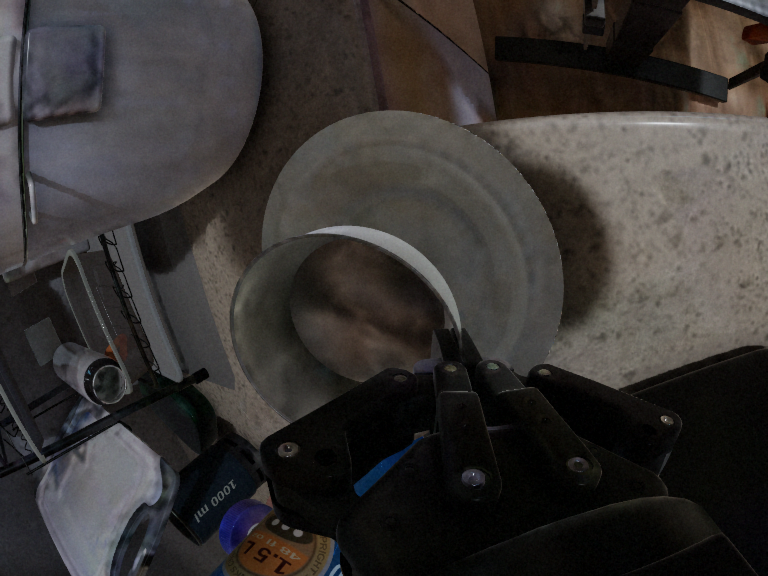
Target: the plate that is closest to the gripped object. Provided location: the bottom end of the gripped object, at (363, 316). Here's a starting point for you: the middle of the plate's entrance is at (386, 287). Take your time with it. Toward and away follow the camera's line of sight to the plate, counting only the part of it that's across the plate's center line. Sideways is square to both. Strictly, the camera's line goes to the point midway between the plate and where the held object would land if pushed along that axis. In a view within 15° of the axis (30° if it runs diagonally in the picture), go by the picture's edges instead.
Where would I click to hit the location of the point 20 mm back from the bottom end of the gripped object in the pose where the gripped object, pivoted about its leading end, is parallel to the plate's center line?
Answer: (342, 333)
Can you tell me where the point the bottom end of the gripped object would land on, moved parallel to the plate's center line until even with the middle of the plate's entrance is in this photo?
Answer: (408, 278)
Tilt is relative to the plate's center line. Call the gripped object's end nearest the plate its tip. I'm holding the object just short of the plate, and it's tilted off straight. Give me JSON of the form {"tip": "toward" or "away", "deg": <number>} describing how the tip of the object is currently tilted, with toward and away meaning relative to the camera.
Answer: {"tip": "away", "deg": 10}
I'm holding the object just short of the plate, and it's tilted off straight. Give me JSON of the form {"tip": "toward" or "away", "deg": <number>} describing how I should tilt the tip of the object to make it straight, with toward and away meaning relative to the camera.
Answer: {"tip": "toward", "deg": 10}
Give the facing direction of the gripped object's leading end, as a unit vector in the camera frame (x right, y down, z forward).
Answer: [0.24, -0.37, 0.90]
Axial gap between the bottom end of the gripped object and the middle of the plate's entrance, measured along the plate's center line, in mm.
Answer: 60.3 mm
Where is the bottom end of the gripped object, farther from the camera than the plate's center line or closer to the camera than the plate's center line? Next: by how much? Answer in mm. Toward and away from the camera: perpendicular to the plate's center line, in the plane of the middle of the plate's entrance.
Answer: 17.8 mm closer
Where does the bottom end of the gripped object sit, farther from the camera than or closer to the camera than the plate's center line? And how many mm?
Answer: 17.8 mm closer
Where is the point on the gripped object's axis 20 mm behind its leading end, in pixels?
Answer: (351, 334)
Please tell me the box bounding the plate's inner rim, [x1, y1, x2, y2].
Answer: [274, 132, 540, 408]
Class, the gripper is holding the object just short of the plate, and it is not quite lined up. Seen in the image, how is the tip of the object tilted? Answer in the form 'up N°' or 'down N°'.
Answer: up 8°
